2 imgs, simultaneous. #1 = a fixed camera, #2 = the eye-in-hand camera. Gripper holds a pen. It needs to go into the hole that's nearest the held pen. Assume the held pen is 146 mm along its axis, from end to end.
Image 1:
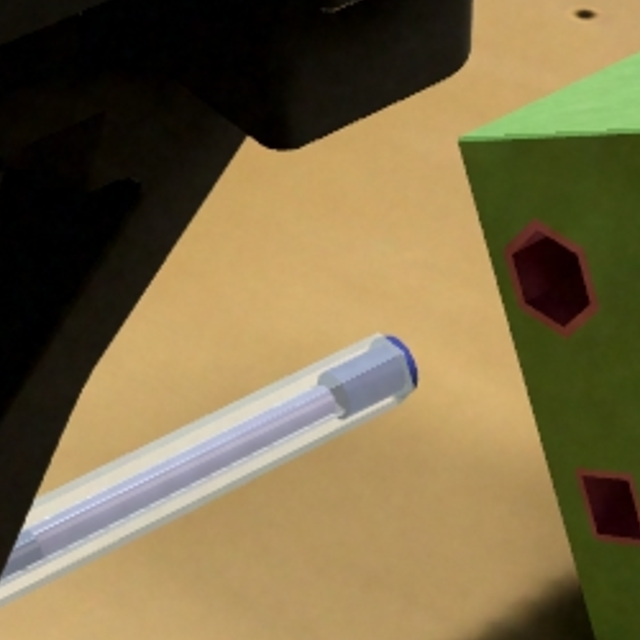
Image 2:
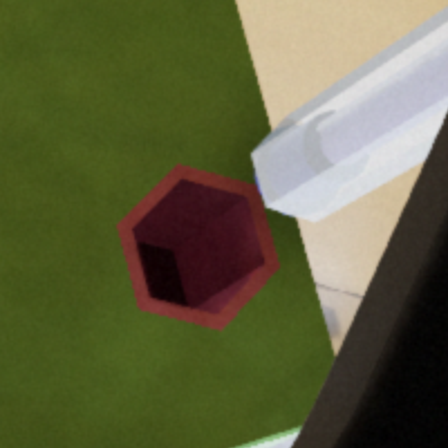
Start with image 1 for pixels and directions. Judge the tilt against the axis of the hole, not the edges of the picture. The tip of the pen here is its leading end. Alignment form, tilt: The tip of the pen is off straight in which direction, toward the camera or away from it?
The tip is off straight by 4° toward the camera.
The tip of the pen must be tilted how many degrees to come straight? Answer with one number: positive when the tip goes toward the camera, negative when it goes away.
-4°
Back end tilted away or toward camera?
away
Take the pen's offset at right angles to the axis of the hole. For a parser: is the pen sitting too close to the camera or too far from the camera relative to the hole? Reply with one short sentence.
It is too far from the camera.
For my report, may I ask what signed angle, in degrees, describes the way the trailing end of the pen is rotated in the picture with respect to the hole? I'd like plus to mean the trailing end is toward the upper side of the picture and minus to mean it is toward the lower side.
+2°
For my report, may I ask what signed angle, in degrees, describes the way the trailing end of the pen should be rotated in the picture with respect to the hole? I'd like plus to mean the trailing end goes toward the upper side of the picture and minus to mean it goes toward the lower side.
-2°
